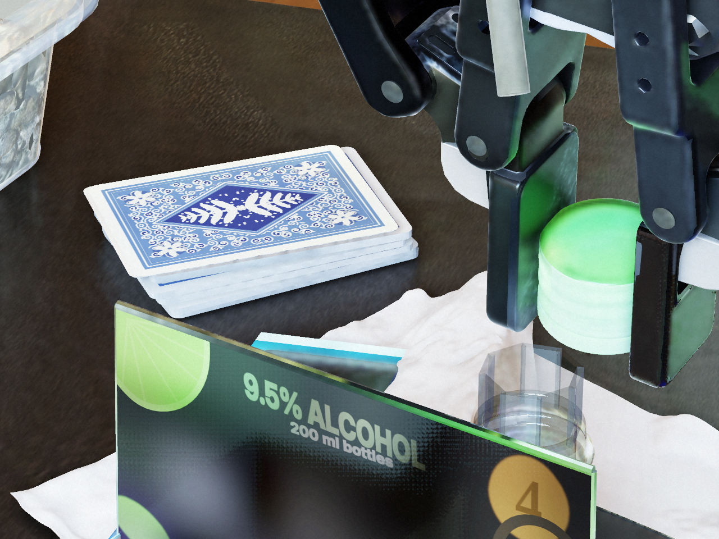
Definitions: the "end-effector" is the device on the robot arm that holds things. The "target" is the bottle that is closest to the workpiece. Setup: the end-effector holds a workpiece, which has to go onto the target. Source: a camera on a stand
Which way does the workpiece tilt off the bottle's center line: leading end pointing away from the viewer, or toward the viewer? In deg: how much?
away, 10 degrees
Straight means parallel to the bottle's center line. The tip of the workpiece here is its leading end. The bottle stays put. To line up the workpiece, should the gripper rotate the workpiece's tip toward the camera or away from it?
Rotate the tip 10° toward the camera.
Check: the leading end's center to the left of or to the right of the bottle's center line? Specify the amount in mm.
right, 13.6 mm
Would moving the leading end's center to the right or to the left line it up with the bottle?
left
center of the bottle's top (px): (531, 370)
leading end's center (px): (604, 310)
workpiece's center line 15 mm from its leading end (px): (607, 250)
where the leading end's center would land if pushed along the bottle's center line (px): (601, 372)
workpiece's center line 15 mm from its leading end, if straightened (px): (608, 242)
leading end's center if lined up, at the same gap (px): (533, 308)
